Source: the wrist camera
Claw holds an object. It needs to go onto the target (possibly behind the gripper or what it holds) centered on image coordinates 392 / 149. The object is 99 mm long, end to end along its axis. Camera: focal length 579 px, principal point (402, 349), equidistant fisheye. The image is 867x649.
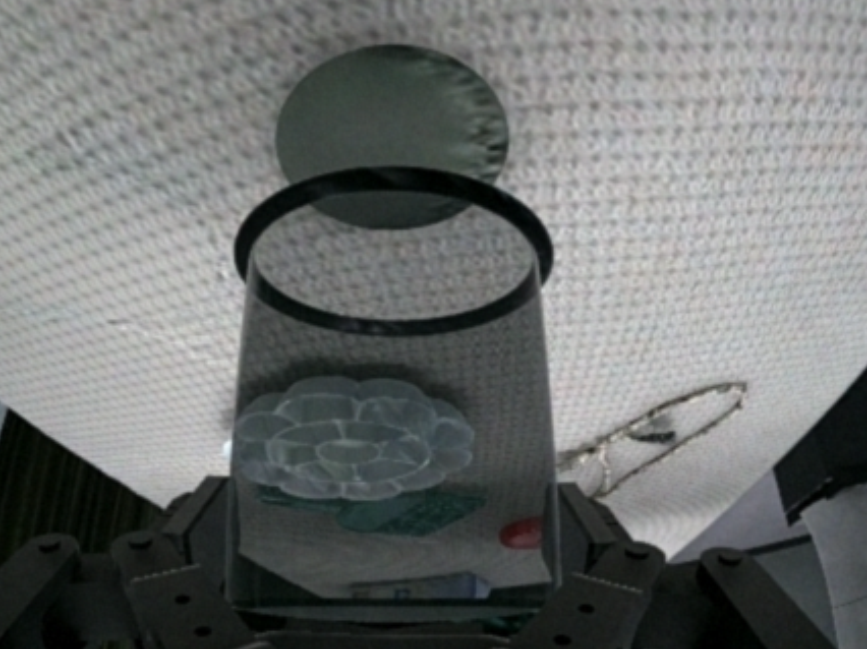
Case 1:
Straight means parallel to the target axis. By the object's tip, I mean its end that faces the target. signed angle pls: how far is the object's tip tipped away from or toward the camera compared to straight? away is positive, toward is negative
-11°
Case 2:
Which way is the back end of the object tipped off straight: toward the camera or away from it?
The back end is tipped away from the camera.
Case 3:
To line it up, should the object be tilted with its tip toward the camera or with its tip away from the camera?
Tilt it 11° with its tip away from the camera.
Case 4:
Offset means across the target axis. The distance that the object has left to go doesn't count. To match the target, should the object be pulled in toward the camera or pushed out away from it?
Pulled in
